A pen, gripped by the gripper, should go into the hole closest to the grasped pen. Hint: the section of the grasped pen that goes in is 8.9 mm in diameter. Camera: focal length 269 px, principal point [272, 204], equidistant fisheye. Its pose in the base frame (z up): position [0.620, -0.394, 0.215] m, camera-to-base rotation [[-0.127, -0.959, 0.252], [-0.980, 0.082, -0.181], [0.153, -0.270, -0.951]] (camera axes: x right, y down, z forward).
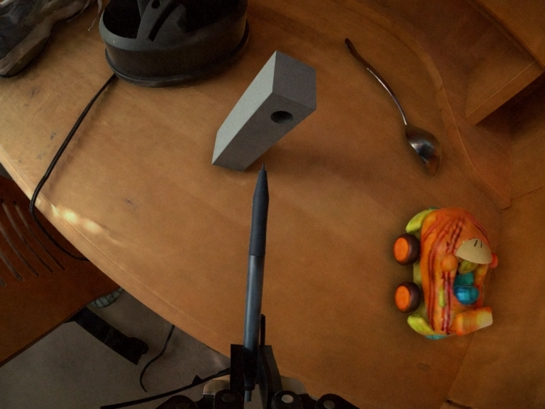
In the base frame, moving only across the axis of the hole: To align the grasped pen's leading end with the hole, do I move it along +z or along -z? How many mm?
+z, 7.6 mm

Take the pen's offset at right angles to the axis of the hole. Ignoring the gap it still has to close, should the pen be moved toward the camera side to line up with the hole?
Yes

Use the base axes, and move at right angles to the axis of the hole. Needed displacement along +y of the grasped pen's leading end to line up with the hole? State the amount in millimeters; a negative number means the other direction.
-7.0

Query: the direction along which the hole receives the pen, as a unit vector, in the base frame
[0.98, -0.20, 0.00]

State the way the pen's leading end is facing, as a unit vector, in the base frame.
[0.97, -0.17, 0.19]

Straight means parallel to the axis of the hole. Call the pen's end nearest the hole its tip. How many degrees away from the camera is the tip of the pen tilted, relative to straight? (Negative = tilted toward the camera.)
-11°

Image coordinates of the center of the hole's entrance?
[281, 117]

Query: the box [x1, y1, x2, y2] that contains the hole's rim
[270, 110, 293, 123]

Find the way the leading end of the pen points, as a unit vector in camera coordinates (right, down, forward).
[0.07, -0.99, 0.09]

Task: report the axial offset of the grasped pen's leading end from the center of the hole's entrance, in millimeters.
25.8 mm

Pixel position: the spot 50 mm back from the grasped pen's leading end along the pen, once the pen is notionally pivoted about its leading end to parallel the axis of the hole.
[255, 254]

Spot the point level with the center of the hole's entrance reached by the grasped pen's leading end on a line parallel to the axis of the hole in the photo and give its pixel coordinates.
[267, 122]
